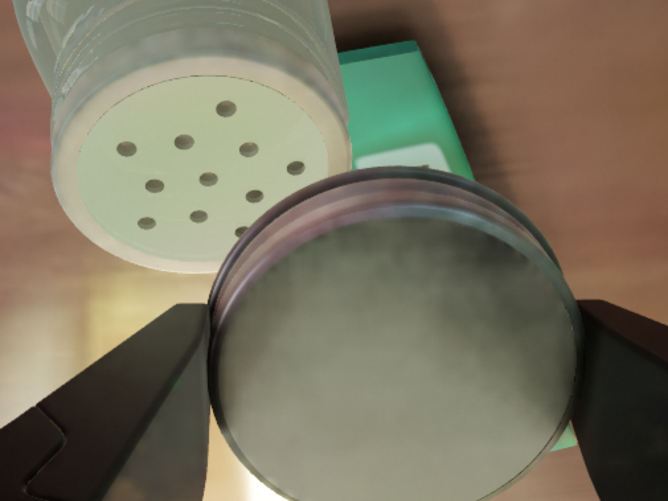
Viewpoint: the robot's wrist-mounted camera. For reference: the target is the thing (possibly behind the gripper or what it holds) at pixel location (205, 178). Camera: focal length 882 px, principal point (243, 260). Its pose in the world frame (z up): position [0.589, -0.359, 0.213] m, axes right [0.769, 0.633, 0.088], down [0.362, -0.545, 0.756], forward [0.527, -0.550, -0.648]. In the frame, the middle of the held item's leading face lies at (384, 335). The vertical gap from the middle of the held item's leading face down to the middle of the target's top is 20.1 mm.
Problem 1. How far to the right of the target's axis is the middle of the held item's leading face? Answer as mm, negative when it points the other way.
19.0
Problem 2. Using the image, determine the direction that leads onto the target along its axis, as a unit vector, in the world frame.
[0.00, 0.00, -1.00]
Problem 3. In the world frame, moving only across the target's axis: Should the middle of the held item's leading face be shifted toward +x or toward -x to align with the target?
-x
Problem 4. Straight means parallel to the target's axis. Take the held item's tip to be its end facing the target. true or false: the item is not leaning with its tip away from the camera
false
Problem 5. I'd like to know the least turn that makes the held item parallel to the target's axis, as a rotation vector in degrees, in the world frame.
[15, 21, 0]
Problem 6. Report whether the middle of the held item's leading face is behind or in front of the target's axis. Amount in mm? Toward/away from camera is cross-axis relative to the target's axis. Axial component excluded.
behind, 12.4 mm
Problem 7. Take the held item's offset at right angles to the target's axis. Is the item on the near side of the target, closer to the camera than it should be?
No
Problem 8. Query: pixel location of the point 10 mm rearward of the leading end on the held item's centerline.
(393, 378)
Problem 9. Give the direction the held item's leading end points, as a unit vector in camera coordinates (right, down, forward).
[0.03, -0.41, 0.91]
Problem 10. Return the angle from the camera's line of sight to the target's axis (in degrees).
44°
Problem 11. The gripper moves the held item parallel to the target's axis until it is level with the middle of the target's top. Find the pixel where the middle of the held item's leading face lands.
(356, 218)
